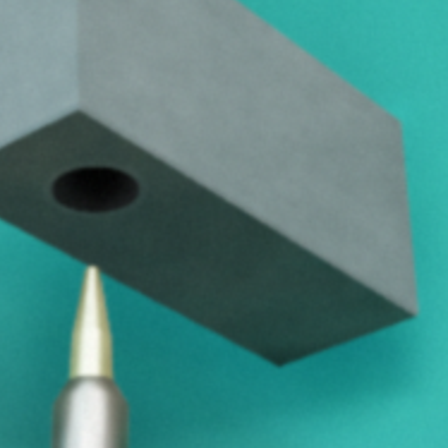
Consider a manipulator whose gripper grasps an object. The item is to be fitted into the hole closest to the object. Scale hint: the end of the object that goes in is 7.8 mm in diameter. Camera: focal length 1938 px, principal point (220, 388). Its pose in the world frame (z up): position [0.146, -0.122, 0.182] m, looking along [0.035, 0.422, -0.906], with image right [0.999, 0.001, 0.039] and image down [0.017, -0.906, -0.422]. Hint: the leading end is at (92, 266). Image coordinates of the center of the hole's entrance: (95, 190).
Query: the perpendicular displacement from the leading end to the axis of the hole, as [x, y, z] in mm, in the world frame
[0.5, 0.0, 4.9]
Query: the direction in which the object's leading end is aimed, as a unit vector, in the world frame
[-0.02, 1.00, -0.01]
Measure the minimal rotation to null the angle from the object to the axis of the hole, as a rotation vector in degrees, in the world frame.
[1, 0, 1]
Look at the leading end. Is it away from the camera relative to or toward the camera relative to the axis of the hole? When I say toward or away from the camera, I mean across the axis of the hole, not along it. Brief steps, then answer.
Leading end at (92, 266), hole at (95, 190)
Gap along the axis ≈ 6.2 mm
Pushed straight in, it lands at (91, 214)
Its miss has a component of 24.0 px away from the camera
Scale that way ≈ 4.88 px/mm
Offset = 24.0 / 4.88 = 4.9 mm
=> away
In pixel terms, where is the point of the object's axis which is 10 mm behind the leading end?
(91, 352)
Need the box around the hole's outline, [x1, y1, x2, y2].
[51, 166, 140, 212]
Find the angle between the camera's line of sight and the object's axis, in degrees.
61 deg
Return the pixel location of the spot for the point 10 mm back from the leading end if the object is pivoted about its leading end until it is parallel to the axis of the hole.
(93, 352)
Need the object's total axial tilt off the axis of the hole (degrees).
1 deg
